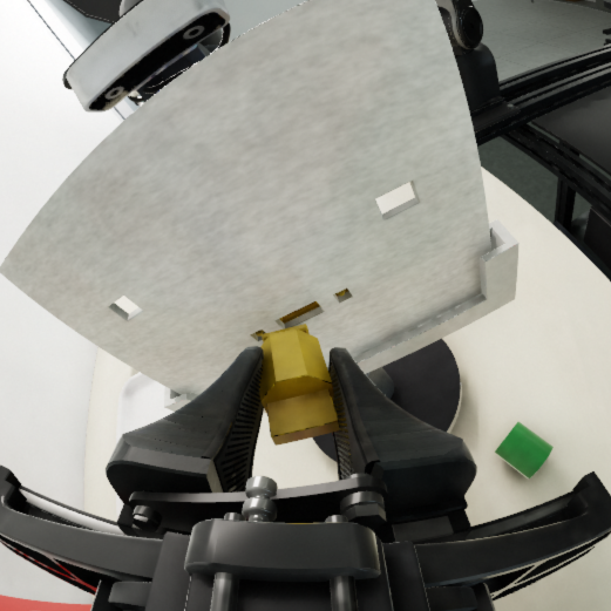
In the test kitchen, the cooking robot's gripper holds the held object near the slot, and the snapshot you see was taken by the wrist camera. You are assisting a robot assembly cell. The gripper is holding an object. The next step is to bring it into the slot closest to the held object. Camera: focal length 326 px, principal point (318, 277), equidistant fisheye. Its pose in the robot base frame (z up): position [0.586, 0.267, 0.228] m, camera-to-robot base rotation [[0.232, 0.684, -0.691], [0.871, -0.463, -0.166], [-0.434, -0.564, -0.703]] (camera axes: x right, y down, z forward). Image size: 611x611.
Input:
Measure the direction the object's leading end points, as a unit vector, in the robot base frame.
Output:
[-0.97, -0.10, -0.24]

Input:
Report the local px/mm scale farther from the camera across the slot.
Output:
1.3

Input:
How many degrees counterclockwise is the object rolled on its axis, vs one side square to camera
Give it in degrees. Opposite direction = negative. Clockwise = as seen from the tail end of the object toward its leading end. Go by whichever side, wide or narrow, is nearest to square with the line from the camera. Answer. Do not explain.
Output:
4

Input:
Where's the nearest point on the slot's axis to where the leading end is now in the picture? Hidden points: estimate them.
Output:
(304, 337)

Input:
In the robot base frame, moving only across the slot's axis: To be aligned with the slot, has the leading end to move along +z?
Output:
No

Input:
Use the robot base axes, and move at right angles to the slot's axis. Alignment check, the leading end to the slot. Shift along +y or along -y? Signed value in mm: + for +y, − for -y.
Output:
4.9

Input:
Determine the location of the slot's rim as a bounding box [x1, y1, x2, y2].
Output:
[275, 302, 323, 330]

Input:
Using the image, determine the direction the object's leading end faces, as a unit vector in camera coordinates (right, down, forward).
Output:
[-0.20, -0.48, 0.85]

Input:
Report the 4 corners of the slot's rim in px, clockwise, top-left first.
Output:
(275, 321), (315, 302), (323, 312), (285, 330)

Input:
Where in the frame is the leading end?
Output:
(285, 333)

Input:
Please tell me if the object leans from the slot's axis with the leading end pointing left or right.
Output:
Left

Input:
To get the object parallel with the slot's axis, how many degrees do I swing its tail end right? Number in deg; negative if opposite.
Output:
-2

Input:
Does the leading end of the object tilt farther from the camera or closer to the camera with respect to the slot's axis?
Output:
Farther

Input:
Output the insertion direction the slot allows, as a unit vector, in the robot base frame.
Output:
[-1.00, 0.03, -0.04]

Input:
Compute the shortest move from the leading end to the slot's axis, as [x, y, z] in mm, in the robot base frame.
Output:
[0.5, 4.9, -8.3]

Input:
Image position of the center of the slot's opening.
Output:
(299, 316)

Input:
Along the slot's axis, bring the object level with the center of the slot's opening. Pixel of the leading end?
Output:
(281, 311)

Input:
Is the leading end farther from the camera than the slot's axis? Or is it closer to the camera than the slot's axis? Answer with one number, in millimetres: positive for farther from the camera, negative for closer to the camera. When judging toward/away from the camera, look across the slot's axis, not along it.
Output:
-5.6

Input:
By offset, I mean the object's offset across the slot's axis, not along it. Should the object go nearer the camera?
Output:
No

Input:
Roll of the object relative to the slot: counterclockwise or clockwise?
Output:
Clockwise

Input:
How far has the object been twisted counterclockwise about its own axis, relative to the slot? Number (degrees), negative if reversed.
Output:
-21
